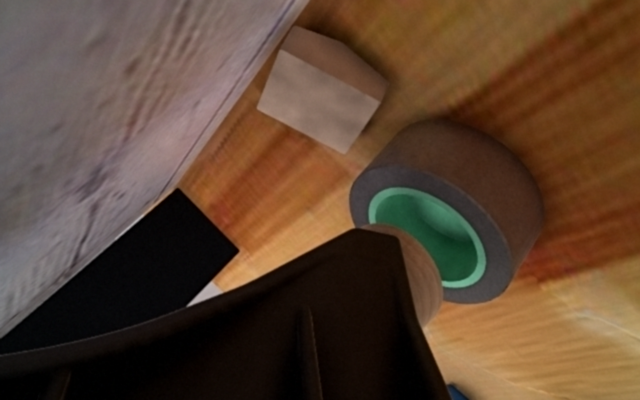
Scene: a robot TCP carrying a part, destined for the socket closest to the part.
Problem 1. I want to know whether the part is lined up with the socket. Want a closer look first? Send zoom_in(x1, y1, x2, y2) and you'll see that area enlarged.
zoom_in(280, 150, 530, 400)
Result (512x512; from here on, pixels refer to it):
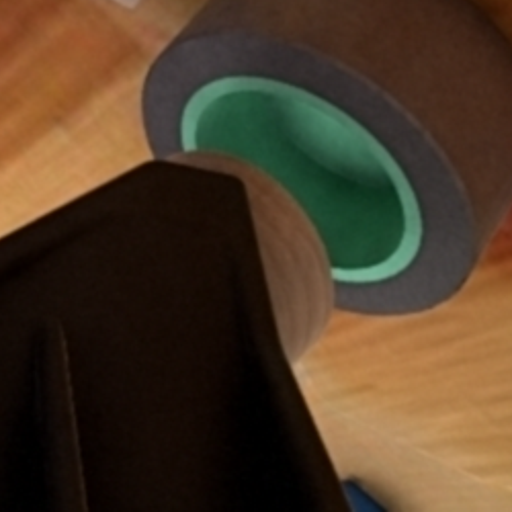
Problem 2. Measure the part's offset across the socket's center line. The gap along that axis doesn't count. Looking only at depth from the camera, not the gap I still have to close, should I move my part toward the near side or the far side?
Toward the far side.
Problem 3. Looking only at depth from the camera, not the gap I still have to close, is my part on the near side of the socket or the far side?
It's on the near side.
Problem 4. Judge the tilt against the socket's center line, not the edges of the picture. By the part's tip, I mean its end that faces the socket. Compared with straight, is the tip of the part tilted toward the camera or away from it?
The tip is tilted 12.6° away from the camera.
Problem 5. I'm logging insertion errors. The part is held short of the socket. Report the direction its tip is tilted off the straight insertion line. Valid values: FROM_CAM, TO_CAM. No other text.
FROM_CAM
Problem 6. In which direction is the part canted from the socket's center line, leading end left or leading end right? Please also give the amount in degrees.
10.4° right
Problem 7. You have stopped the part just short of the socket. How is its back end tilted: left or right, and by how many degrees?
Left, 10.4°
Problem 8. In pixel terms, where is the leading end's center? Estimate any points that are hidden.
x=232, y=256
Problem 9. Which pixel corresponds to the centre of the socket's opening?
x=295, y=183
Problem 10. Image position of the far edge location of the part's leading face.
x=183, y=315
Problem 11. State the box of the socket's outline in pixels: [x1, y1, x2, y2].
[195, 90, 404, 269]
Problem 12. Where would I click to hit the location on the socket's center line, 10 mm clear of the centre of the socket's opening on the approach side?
x=259, y=231
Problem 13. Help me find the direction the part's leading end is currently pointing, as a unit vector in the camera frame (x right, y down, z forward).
[0.65, -0.38, 0.66]
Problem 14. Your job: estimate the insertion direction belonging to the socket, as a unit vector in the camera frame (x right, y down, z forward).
[0.58, -0.62, 0.53]
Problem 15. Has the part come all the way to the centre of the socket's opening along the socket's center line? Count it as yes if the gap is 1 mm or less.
no
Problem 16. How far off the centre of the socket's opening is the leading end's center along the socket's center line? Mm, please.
18 mm
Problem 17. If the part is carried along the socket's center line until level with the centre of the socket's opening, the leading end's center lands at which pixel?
x=298, y=167
